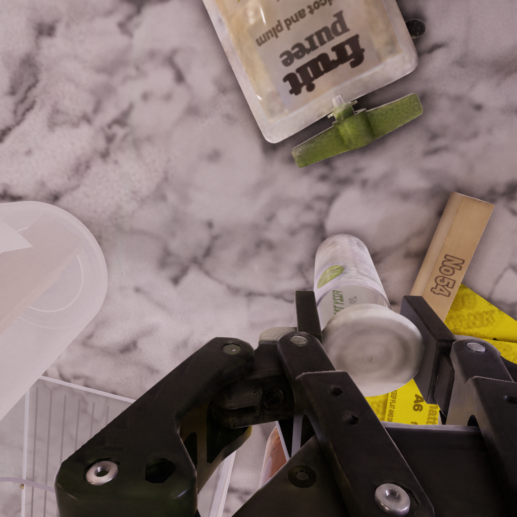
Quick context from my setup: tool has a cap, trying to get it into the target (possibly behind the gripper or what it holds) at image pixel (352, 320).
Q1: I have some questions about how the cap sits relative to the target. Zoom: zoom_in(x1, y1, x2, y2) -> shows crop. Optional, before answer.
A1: zoom_in(290, 220, 440, 370)
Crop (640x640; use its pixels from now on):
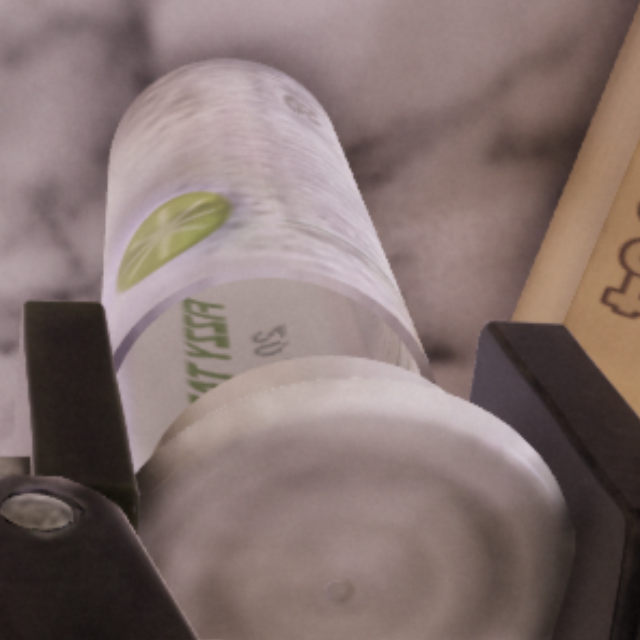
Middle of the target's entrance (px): (266, 427)
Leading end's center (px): (314, 496)
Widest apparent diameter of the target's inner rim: 324 px
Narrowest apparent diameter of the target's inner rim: 290 px
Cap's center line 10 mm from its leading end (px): (336, 583)
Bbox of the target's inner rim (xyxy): [107, 279, 428, 569]
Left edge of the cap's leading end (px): (143, 524)
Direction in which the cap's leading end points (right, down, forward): [0.04, -0.50, 0.87]
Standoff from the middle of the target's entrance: 15.9 mm
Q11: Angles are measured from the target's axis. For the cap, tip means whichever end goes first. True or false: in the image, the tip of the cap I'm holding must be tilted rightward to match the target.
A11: True
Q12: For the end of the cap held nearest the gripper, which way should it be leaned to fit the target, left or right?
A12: left
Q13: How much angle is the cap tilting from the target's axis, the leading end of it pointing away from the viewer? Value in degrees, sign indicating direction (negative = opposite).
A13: -14
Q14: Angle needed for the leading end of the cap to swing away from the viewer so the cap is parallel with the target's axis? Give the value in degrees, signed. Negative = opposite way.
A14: 14
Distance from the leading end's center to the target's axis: 2.9 mm
